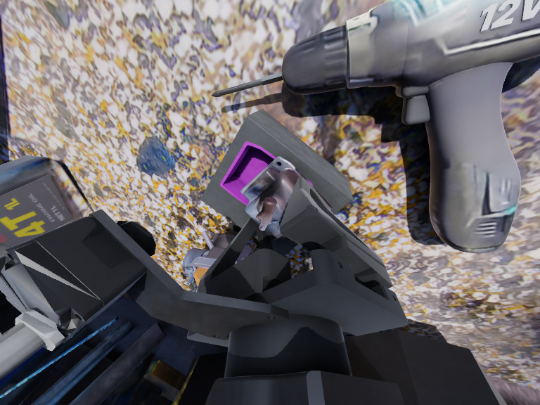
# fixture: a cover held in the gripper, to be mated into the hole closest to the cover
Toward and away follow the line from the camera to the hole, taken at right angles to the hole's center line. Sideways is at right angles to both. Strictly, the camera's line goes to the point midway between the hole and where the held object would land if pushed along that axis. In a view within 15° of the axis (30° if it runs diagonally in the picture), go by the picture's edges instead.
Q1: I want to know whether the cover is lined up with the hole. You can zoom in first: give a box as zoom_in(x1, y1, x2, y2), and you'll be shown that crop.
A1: zoom_in(220, 70, 470, 320)
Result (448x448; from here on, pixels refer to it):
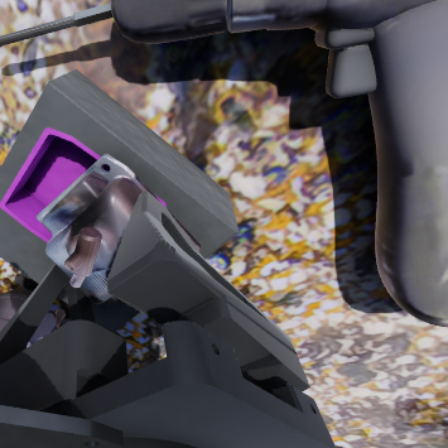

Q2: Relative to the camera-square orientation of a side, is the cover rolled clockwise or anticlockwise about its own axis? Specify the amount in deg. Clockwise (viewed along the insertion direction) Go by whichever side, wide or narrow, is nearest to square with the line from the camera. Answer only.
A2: 24° clockwise

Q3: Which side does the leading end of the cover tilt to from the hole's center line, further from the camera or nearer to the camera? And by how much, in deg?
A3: 2° further

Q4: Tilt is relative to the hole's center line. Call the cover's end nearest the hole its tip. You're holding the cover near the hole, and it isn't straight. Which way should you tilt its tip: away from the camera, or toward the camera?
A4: toward

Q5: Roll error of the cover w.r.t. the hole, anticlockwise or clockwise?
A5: clockwise

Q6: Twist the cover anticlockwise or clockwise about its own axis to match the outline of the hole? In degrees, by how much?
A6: 10° anticlockwise

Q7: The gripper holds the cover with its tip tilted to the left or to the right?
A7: The tip is tilted to the right.

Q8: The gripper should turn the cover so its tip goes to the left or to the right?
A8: So the tip goes to the left.
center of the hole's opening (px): (78, 207)
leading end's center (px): (117, 230)
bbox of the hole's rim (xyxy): [3, 123, 163, 274]
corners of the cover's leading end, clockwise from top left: (38, 214), (115, 144), (204, 248), (117, 299)
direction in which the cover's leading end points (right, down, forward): [0.29, -0.45, 0.84]
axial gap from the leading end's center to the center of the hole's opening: 9.1 mm
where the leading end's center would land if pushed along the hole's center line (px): (119, 222)
